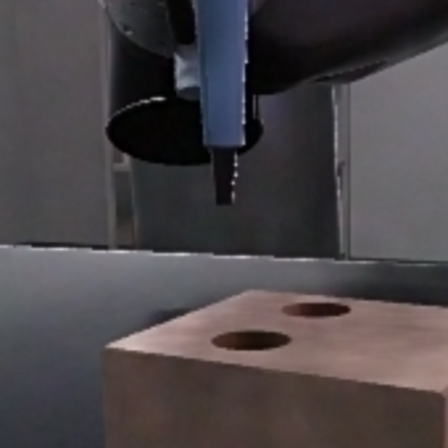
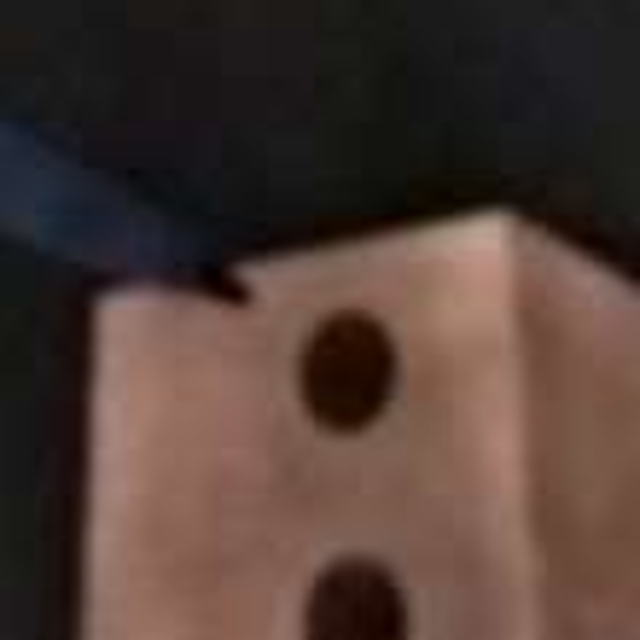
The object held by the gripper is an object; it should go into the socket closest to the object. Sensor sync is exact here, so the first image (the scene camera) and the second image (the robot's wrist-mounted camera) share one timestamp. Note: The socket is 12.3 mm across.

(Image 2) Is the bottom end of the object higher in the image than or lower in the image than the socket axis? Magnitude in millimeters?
higher, 1.8 mm
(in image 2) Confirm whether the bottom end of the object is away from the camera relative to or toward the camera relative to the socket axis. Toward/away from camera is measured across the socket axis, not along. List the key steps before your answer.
Image 2: leading end at (243, 296), socket at (346, 370)
Image 1: leading end at (224, 204), socket at (251, 340)
Let g be the gap along the axis, d the offset away from image 2's camera, and s the offset downward in image 2
s ≈ -1.8 mm
In image 2 it looks 10.6 mm out along the axis: 0.66 g + 0.75 d = 10.6
In image 1 it looks 20.5 mm out along the axis: 0.97 g - 0.21 d + 0.13 s = 20.5
Solving: g = 20.5 mm, d = -3.9 mm
=> toward
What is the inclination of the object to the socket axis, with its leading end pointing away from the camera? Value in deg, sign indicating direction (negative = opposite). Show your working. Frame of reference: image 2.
Leading end at (243, 296)
30 mm back along its center line: (16, 186)
If it were straight, that would be at (16, 179)
The difference has a component of 2.8 px toward the camera
At about 7.53 px/mm, that's 2.8 / 7.53 = 0.4 mm
Its tail end leans asin(0.4 / 30) = 1° that way, so its leading end points away from the camera
=> 1
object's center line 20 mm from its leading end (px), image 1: (222, 69)
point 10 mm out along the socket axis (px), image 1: (249, 275)
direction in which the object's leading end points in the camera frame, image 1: [0.01, 0.99, 0.15]
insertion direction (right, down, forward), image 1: [0.02, 0.98, 0.17]
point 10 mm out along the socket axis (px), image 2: (280, 336)
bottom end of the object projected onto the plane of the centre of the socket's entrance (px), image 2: (383, 368)
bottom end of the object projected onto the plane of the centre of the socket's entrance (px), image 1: (227, 336)
